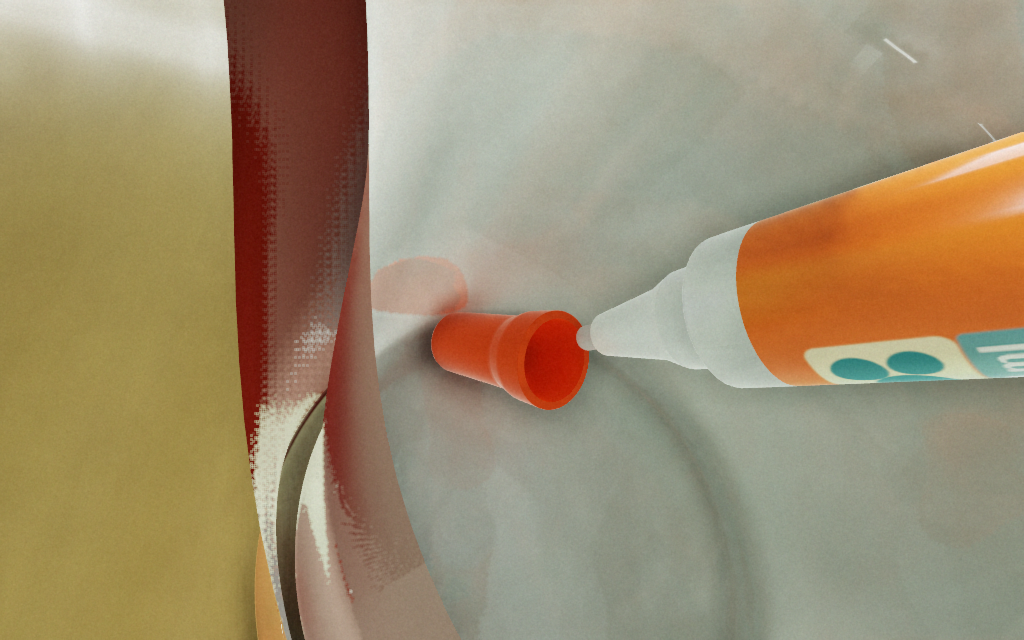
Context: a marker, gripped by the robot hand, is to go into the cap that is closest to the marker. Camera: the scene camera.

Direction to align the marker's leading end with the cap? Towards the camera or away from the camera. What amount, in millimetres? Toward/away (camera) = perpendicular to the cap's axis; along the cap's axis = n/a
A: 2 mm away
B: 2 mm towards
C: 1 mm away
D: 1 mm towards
B
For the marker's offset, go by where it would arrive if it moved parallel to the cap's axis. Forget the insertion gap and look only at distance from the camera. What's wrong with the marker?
Too far from the camera.
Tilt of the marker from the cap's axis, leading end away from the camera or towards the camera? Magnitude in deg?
Away, 9 deg
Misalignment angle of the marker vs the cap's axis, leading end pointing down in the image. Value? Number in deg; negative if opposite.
12
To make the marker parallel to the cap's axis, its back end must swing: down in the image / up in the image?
Down
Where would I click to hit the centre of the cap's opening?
(555, 360)
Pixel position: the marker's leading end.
(582, 338)
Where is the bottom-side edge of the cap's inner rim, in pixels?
(549, 402)
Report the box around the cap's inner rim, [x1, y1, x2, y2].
[524, 318, 584, 401]
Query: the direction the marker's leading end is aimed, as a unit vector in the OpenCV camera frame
[-0.53, 0.16, 0.83]
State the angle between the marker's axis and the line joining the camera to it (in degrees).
41 deg
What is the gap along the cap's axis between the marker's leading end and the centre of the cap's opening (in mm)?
3 mm
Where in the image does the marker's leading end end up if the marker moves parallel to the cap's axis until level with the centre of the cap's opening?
(570, 337)
